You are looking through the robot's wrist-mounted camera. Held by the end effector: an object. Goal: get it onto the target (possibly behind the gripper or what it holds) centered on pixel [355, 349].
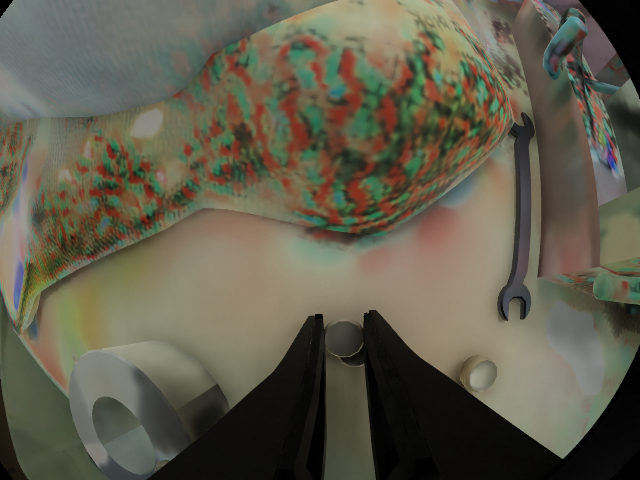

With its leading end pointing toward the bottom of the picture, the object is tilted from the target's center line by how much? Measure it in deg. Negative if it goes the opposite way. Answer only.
-8

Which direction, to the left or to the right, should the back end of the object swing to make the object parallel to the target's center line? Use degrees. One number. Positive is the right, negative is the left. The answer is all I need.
-1

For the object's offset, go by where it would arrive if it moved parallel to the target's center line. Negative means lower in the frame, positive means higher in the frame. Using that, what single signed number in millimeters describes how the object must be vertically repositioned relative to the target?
-7.0 mm

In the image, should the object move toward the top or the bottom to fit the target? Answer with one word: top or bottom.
bottom

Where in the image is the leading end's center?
[343, 335]

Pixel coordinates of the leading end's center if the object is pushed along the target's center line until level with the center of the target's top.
[343, 333]

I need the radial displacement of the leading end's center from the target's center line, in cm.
0.86
